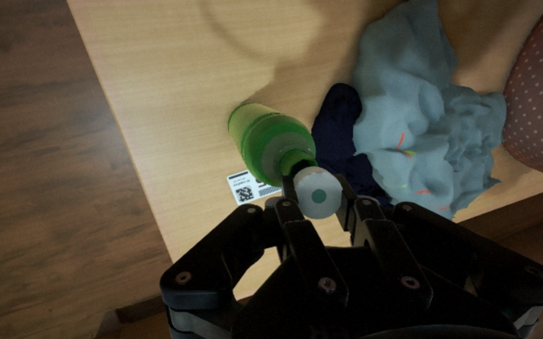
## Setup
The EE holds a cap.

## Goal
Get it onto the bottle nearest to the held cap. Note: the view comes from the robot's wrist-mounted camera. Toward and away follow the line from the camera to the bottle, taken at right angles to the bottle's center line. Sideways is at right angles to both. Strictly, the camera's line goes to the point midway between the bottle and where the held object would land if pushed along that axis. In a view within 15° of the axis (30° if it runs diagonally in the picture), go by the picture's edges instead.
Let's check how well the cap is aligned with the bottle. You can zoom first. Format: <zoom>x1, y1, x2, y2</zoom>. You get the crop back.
<zoom>260, 130, 360, 230</zoom>
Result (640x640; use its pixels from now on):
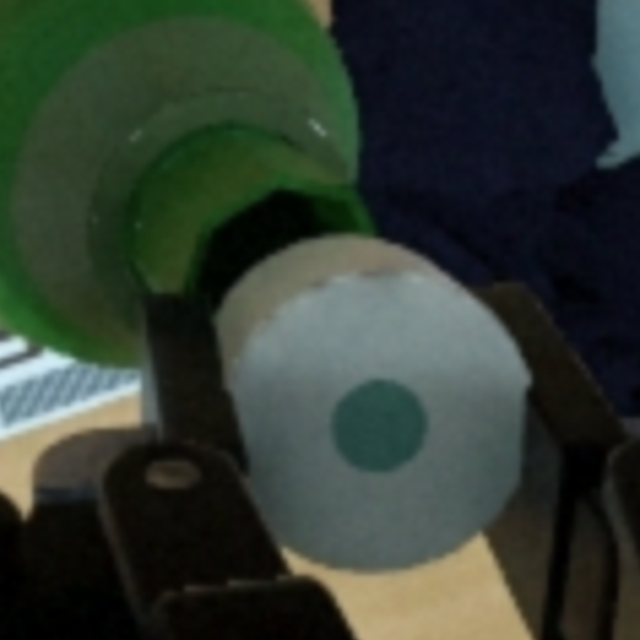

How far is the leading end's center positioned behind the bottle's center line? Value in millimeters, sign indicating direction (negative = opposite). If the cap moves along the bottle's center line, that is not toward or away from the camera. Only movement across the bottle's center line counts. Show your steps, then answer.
Leading end at [339, 371], bottle at [284, 281]
Gap along the axis ≈ 7.1 mm
Pushed straight on, it lands at [312, 346]
Its miss has a component of 65.1 px away from the viewer
Scale that way ≈ 7.79 px/mm
Offset = 65.1 / 7.79 = 8.4 mm
Answer: 8.4

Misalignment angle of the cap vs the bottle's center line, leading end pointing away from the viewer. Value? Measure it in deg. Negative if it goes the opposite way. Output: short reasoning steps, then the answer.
If it were straight, the cap would be seen about 34° from end-on
It's seen about 18° from end-on
Its tail end leans 34 - 18 = 16° toward the viewer, so its leading end points away from the viewer
Answer: 16

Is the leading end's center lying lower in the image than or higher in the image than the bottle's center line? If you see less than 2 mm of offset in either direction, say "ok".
Lower
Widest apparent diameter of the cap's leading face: 282 px
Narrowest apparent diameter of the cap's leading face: 268 px
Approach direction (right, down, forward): [-0.27, -0.33, 0.91]
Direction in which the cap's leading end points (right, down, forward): [-0.02, -0.18, 0.98]
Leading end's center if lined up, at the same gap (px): [311, 304]
